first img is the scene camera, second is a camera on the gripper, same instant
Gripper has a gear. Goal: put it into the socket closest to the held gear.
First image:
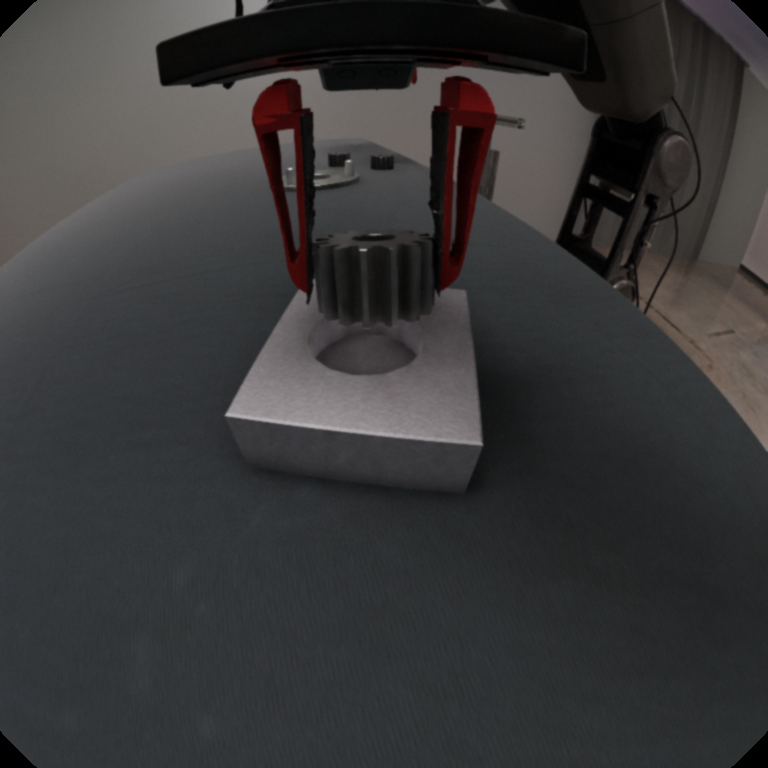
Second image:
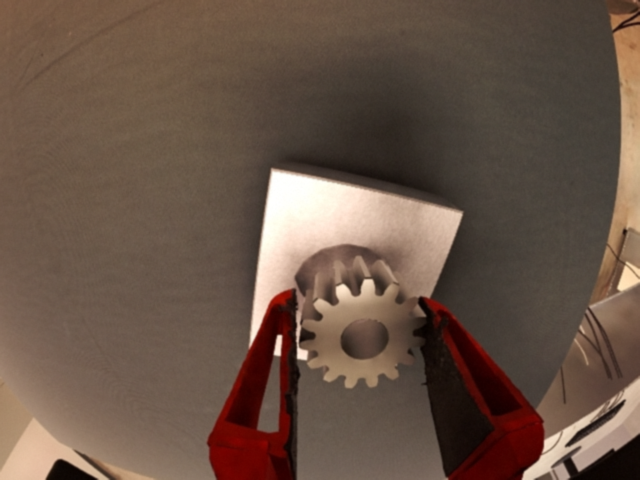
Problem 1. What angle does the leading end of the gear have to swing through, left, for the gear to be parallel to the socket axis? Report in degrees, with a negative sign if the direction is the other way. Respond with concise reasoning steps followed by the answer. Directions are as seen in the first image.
Leading end at x=376, y=305
20 mm back along its center line: x=374, y=252
If it were straight, that would be at x=376, y=256
The difference has a component of 2.1 px left
At about 2.92 px/mm, that's 2.1 / 2.92 = 0.7 mm
Its tail end leans asin(0.7 / 20) = 2° that way, so its leading end points right
So: 2
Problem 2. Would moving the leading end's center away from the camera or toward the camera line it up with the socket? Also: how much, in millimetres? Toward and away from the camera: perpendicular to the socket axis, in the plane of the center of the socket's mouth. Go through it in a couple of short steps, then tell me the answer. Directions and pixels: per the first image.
The first image: leading end at x=376, y=305, socket at x=365, y=336
The second image: leading end at x=356, y=306, socket at x=344, y=291
Let g be the gap along the axis, d the offset away from the first image's camera, and s the offset to the right in the first image
s ≈ 4.0 mm
In the first image it looks 11.1 mm out along the axis: 0.81 g + 0.59 d - 0.01 s = 11.1
In the second image it looks 6.9 mm out along the axis: 0.55 g - 0.82 d + 0.18 s = 6.9
Solving: g = 12.9 mm, d = 1.1 mm
So: Toward, 1.1 mm
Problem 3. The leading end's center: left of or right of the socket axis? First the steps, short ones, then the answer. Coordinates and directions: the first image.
Leading end at x=376, y=305, socket at x=365, y=336
Gap along the axis ≈ 12.9 mm
Pushed straight in, it lands at x=376, y=334
Its miss has a component of 10.4 px right
Scale that way ≈ 2.58 px/mm
Offset = 10.4 / 2.58 = 4.0 mm
So: Right
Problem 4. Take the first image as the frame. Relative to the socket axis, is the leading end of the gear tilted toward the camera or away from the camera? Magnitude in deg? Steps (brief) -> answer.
If it were straight, the gear would be seen about 59° from end-on
It's seen about 70° from end-on
Its tail end leans 70 - 59 = 11° away from the camera, so its leading end points toward the camera
So: Toward, 11°
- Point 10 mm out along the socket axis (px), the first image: x=365, y=314
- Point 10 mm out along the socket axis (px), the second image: x=345, y=304
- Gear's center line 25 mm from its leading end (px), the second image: x=364, y=339
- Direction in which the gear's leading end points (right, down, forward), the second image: [0.02, -0.20, 0.98]
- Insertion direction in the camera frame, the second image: [-0.01, -0.38, 0.92]
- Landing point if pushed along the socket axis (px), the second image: x=353, y=289
